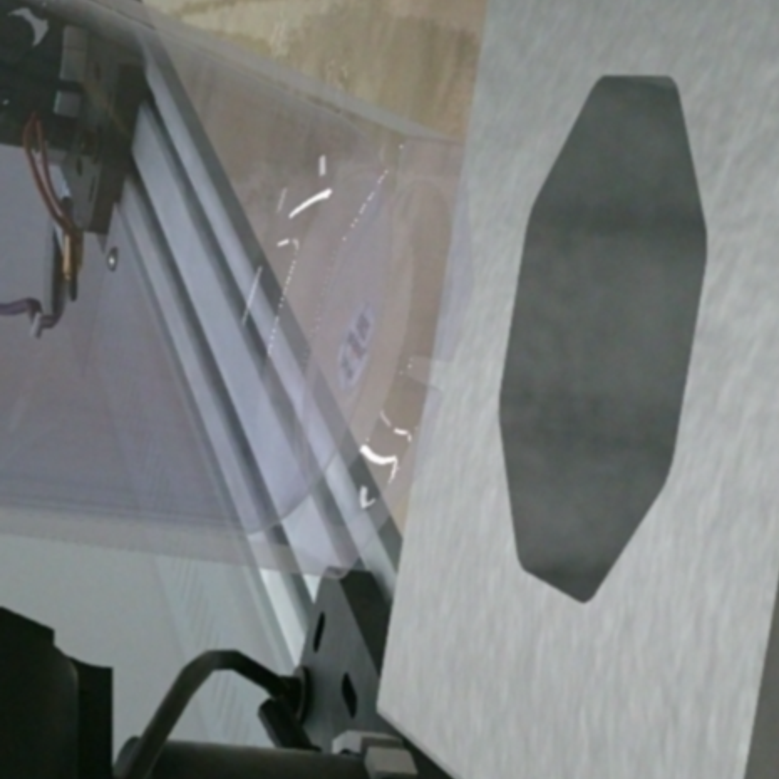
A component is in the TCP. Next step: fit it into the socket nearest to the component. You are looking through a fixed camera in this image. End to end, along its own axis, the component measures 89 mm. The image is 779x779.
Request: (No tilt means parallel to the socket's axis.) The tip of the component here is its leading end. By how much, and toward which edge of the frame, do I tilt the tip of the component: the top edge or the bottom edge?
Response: 7° toward the top edge
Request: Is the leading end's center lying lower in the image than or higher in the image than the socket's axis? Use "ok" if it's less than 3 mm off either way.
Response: Lower
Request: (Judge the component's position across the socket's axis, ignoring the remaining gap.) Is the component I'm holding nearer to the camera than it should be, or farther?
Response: It's nearer than it should be.
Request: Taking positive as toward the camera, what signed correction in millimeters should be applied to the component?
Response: -1.1 mm
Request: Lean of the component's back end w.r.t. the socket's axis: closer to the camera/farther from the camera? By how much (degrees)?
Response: 3° closer
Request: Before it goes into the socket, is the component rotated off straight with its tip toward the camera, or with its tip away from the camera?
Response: It's rotated with its tip away from the camera.
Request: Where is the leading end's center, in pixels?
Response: [376, 352]
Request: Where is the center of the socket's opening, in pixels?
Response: [593, 333]
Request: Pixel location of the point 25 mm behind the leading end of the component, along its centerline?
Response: [203, 305]
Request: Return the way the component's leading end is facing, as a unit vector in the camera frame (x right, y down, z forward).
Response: [0.89, 0.23, 0.39]
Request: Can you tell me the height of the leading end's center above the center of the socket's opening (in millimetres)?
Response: 31.1
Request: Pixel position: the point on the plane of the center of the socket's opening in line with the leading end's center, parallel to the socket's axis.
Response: [589, 381]
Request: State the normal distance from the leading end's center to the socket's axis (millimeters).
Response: 6.9
